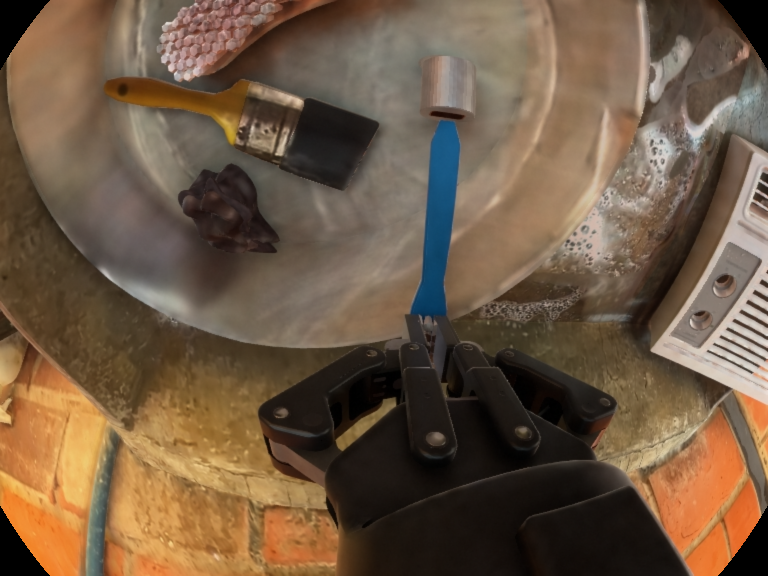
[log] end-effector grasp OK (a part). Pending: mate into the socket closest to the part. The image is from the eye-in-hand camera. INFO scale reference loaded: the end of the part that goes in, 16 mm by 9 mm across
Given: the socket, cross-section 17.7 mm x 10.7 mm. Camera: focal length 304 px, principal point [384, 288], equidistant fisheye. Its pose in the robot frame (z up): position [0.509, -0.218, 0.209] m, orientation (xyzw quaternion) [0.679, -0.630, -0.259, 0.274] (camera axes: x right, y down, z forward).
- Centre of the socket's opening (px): [447, 115]
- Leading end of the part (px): [447, 121]
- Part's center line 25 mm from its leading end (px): [443, 166]
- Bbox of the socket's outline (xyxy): [429, 110, 465, 119]
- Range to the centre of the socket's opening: 17.4 cm
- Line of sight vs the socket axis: 74°
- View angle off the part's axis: 76°
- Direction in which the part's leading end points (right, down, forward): [0.06, -0.95, -0.32]
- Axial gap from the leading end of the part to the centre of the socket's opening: 5 mm
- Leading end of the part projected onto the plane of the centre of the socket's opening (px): [447, 113]
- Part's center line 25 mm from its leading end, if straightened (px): [444, 166]

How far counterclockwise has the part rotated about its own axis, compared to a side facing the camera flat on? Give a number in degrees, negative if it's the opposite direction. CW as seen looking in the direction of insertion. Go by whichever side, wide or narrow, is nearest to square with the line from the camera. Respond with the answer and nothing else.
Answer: -3

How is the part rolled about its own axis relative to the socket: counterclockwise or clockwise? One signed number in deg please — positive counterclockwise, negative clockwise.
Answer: +9

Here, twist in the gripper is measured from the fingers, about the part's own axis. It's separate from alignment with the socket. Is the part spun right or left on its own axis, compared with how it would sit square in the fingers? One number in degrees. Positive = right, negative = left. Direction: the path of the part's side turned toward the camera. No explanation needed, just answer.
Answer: -10

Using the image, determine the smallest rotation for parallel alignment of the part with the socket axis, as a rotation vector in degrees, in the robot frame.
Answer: [0, 1, 0]

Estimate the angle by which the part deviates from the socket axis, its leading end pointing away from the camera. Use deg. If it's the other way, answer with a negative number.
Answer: -1

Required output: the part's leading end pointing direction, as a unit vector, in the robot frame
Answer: [0.90, 0.00, -0.43]

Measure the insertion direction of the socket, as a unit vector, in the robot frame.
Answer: [0.89, 0.00, -0.45]
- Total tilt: 1°
